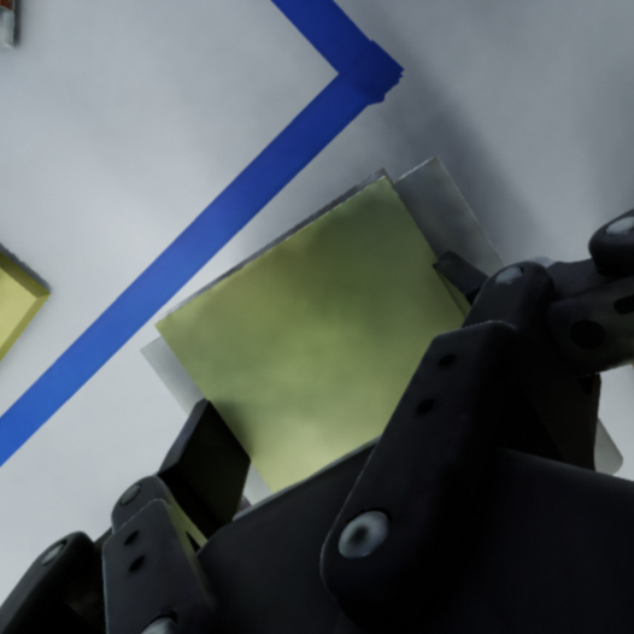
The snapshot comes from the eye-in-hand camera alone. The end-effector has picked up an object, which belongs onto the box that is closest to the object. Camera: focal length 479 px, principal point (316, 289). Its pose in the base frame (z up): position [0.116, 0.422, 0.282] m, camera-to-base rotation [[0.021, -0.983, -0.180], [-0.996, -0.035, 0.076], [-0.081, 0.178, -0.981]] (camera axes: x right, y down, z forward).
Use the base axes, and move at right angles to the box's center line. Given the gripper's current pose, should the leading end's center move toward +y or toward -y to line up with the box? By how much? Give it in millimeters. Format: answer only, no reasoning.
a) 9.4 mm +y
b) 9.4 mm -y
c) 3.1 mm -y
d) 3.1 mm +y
b
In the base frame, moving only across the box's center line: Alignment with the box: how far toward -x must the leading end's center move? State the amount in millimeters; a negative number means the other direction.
17.5
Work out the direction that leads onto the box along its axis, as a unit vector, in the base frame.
[0.00, 0.00, -1.00]
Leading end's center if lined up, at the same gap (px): (370, 412)
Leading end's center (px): (341, 355)
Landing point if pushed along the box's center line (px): (341, 350)
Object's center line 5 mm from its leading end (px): (340, 361)
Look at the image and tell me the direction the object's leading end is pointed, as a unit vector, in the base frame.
[0.01, -0.01, -1.00]
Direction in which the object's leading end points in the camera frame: [0.09, -0.19, 0.98]
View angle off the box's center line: 24 deg
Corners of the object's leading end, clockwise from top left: (167, 315), (387, 173), (522, 397), (301, 512)
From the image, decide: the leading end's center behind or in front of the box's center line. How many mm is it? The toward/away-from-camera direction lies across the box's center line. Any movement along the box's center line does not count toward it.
In front, 17.8 mm
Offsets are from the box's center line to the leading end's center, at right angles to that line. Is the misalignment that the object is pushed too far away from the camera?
No
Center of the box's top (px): (370, 405)
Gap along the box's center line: 4.9 mm
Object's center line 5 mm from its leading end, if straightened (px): (340, 361)
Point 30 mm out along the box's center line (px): (373, 455)
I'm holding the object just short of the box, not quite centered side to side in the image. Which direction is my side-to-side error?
Leftward.
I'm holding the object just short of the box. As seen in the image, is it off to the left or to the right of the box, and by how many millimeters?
To the left, 8.9 mm
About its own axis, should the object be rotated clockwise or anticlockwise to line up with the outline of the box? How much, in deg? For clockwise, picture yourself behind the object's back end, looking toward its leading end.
Anticlockwise, 1 deg
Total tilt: 1 deg
